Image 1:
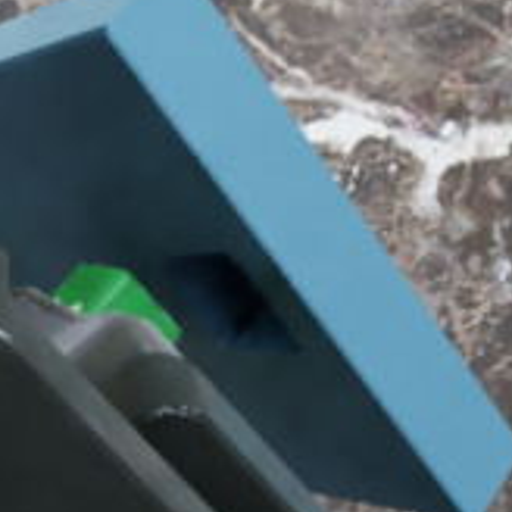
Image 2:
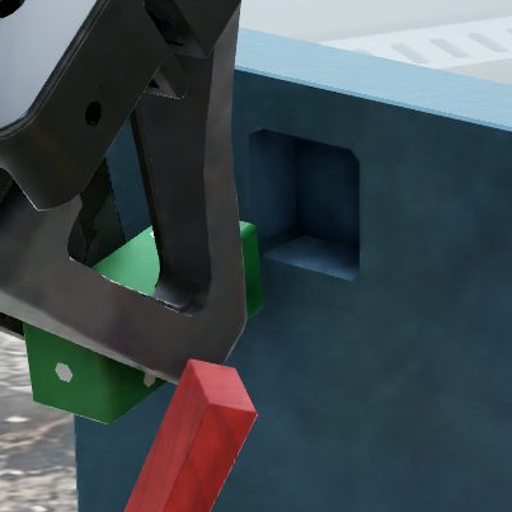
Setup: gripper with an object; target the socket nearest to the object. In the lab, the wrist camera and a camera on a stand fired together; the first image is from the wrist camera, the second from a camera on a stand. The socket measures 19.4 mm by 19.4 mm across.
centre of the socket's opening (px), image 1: [227, 304]
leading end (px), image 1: [133, 295]
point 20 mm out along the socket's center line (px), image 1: [144, 404]
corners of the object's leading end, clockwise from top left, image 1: [82, 258], [126, 266], [186, 333], [139, 321]
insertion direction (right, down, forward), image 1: [0.60, -0.67, 0.43]
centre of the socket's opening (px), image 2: [303, 203]
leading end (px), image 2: [223, 255]
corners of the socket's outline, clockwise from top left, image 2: [248, 125], [359, 151], [359, 283], [251, 253]
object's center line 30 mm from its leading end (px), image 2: [92, 351]
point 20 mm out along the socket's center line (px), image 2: [212, 245]
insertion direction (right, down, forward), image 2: [0.60, -0.28, 0.75]
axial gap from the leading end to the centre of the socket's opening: 7 mm
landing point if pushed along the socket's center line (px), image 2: [256, 240]
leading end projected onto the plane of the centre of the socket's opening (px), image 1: [163, 261]

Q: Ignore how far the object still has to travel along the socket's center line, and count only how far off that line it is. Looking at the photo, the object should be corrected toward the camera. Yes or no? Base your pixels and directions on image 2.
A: Yes

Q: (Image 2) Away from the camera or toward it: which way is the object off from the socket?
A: away

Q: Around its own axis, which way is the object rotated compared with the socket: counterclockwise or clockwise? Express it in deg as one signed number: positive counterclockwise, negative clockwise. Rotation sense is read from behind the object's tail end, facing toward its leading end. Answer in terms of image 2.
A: -1
